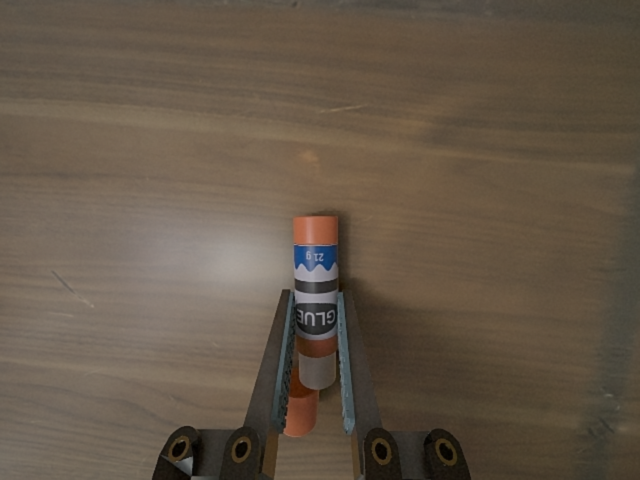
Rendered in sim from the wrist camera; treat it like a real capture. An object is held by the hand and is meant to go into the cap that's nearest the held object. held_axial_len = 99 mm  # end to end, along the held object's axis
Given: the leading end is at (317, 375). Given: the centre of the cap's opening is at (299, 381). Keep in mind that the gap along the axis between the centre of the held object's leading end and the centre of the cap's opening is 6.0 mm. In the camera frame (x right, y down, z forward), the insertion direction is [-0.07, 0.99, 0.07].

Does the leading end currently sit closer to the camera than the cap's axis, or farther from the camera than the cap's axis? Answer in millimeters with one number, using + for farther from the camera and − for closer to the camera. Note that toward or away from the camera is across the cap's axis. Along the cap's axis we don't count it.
-2
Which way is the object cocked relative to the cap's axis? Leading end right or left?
Right
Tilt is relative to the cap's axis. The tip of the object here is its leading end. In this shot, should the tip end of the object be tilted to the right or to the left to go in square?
It should be tilted to the left.
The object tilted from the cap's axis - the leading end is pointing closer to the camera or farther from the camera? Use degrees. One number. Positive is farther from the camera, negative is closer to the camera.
1
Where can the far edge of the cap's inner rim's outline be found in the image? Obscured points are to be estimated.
(301, 368)
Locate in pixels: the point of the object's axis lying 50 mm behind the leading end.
(316, 297)
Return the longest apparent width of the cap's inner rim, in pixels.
37 px
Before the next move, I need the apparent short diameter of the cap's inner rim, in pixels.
27 px
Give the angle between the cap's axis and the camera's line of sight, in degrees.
52 degrees
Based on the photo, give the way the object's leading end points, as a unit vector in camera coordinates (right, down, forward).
[0.01, 1.00, 0.08]
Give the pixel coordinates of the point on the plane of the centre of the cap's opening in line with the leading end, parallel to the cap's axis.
(316, 384)
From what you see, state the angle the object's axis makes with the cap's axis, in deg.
5 degrees
